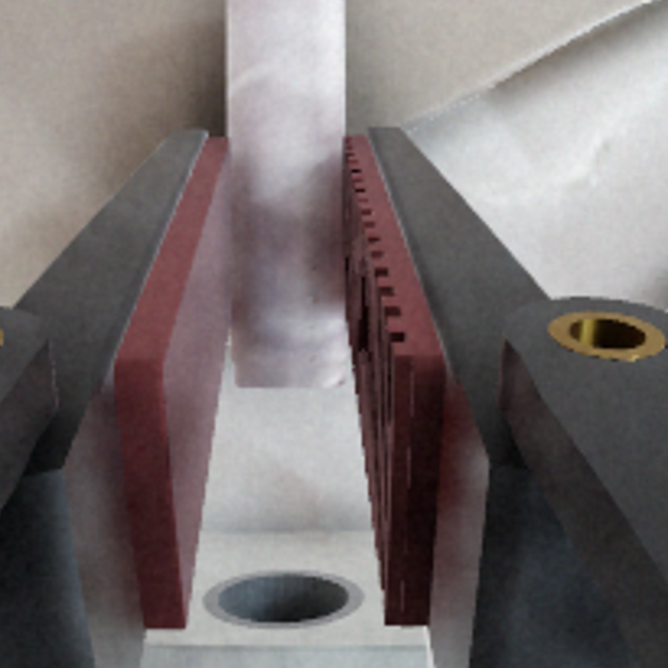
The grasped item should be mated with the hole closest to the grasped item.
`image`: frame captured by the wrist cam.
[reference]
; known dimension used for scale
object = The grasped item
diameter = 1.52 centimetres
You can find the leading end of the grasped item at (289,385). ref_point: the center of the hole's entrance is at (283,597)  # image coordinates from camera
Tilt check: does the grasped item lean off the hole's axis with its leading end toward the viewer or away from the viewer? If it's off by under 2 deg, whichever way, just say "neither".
Toward
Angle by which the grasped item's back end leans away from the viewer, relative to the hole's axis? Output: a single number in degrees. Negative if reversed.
+4.9
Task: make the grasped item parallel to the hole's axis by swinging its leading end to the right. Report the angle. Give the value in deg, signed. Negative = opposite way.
+0.7
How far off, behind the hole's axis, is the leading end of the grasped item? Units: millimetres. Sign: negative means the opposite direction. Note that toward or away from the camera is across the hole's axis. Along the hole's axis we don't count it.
+5
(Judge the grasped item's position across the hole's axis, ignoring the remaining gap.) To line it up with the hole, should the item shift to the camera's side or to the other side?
the camera's side
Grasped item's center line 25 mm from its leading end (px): (287,189)
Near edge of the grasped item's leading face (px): (290,389)
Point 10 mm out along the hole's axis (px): (280,523)
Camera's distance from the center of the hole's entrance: 12.6 cm
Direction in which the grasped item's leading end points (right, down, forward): [0.01, 1.00, 0.03]
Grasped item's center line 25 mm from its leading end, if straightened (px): (284,188)
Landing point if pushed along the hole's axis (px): (295,582)
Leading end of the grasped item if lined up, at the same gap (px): (276,392)
